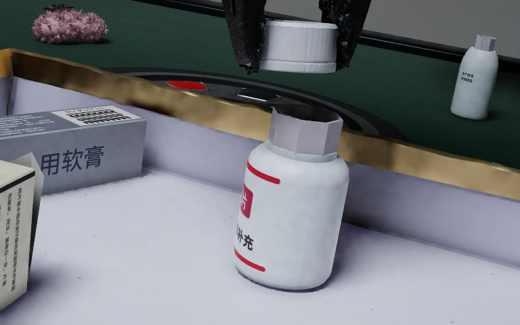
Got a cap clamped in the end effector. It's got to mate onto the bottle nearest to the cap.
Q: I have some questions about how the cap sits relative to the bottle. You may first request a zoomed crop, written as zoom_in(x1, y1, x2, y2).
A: zoom_in(200, 0, 380, 180)
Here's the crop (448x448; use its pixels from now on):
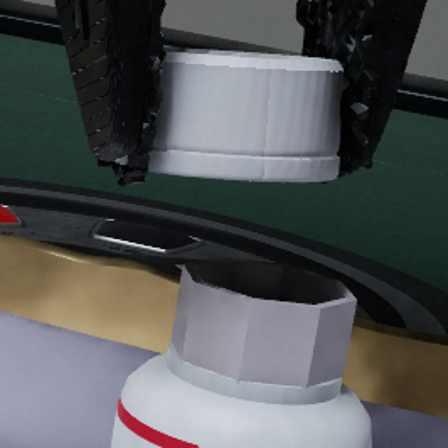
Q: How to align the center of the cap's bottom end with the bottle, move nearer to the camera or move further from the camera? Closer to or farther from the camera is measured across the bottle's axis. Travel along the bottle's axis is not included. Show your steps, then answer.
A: Bottom at (225, 170), bottle at (269, 281)
Gap along the axis ≈ 15.1 mm
Pushed straight on, it lands at (207, 279)
Its miss has a component of 7.9 px nearer to the camera
Scale that way ≈ 1.75 px/mm
Offset = 7.9 / 1.75 = 4.5 mm
So: further
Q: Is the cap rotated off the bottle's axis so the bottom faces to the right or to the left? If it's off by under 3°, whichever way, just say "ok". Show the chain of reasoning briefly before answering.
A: Bottom at (225, 170)
10 mm back along its center line: (231, 94)
If it were straight, that would be at (238, 96)
The difference has a component of 7.1 px to the left
At about 7.59 px/mm, that's 7.1 / 7.59 = 0.9 mm
Its tail end leans asin(0.9 / 10) = 5° that way, so its bottom points to the right
So: right
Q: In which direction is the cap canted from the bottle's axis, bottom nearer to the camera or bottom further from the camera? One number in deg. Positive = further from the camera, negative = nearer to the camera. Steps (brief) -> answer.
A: If it were straight, the cap would be seen about 79° from end-on
It's seen about 85° from end-on
Its tail end leans 85 - 79 = 6° further from the camera, so its bottom points nearer to the camera
So: -6
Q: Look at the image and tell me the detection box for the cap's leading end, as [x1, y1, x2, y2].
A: [113, 158, 338, 182]
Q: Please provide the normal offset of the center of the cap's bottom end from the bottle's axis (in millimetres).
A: 9.4 mm
